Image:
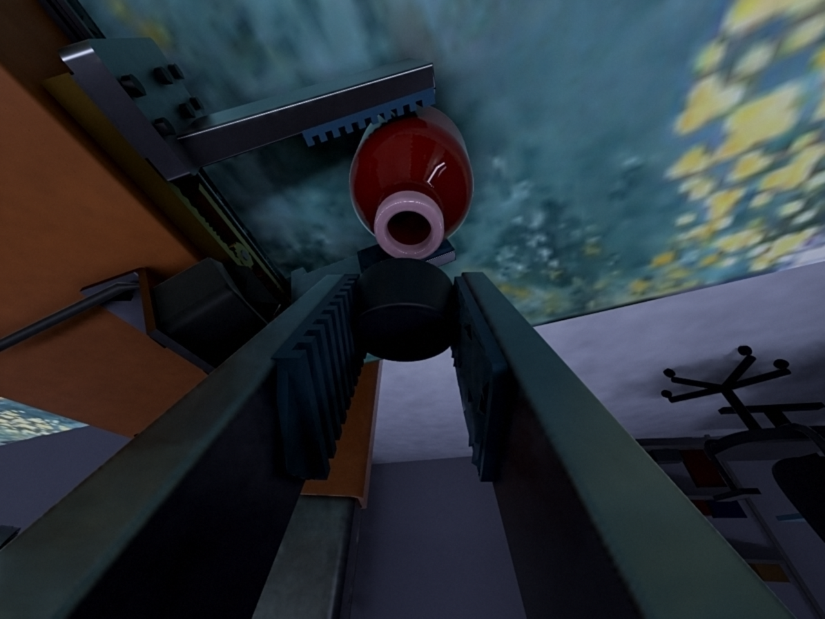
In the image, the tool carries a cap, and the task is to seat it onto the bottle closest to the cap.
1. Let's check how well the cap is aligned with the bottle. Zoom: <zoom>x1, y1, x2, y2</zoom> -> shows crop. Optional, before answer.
<zoom>280, 180, 530, 430</zoom>
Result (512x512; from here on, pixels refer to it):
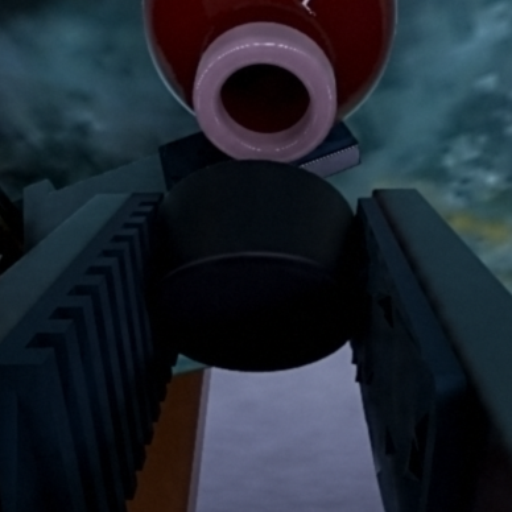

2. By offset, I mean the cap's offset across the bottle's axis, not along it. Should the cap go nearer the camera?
Yes

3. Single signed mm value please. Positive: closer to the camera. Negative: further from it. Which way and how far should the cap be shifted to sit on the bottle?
4

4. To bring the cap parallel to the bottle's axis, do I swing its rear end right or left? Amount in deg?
Left, 1°

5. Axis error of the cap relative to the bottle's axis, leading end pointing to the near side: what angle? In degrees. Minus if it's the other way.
2
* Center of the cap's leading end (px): x=256, y=234
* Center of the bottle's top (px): x=263, y=110
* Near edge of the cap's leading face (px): x=261, y=157
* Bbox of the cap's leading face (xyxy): [156, 157, 355, 292]
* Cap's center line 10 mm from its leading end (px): x=253, y=296
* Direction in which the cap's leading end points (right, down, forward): [0.01, -0.78, 0.63]
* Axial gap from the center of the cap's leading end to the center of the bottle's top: 22 mm
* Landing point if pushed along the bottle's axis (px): x=262, y=133
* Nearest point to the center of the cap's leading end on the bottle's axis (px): x=257, y=211
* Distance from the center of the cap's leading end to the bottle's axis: 4 mm
